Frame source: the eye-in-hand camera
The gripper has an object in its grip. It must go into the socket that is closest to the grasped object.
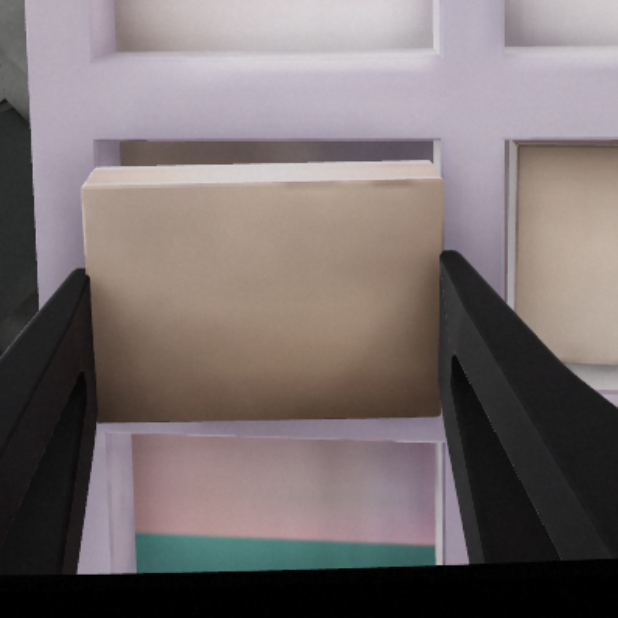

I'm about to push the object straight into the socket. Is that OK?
No. Swing the object's rear end 6° left and 2° to the near side, pivoting on its leading end. Then slide it straight in.

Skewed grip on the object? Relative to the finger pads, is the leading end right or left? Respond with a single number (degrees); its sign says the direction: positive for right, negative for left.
+1

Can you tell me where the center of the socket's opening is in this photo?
(268, 263)

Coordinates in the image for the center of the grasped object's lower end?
(265, 277)

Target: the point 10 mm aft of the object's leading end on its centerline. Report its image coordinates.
(264, 305)

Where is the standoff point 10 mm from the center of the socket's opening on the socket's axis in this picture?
(261, 285)

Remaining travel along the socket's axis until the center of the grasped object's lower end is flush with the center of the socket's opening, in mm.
5 mm

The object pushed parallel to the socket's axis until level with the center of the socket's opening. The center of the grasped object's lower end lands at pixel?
(268, 265)

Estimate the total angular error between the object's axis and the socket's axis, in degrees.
7°
